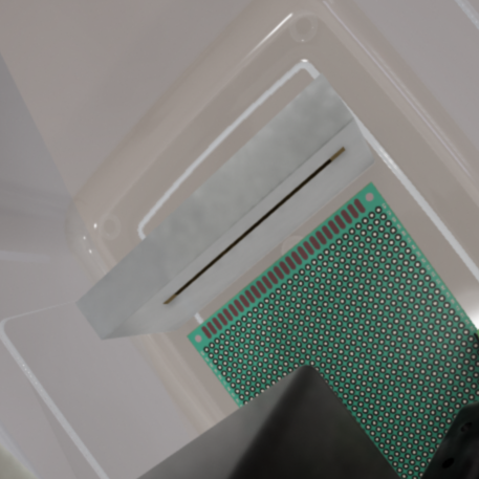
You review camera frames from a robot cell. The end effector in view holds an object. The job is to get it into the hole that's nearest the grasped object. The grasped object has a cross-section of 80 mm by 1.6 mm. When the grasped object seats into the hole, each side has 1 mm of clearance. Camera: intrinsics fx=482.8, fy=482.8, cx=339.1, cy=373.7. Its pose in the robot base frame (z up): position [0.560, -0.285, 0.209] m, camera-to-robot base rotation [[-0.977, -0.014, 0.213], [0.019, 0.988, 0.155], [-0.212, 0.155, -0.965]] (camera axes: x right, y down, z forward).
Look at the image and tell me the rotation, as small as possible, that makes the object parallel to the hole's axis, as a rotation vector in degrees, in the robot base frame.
[1, 1, 0]
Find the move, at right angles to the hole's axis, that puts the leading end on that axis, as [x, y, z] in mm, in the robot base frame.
[6.4, 4.6, -30.9]
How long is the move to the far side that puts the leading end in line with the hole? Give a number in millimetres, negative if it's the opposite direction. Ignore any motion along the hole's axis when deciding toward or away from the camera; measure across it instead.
+31.9
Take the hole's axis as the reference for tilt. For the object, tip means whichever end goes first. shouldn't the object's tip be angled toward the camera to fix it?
no
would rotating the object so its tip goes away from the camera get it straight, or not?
yes
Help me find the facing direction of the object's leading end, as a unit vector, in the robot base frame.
[0.58, -0.81, 0.03]
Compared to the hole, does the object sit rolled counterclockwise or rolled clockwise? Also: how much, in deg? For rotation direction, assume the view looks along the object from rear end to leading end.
counterclockwise, 1°
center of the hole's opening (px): [248, 231]
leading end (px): [273, 264]
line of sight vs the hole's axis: 71°
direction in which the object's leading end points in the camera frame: [-0.59, -0.81, -0.03]
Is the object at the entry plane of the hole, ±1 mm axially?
no
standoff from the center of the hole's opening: 24.3 mm
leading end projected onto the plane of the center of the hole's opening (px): [229, 203]
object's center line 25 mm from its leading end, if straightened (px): [318, 326]
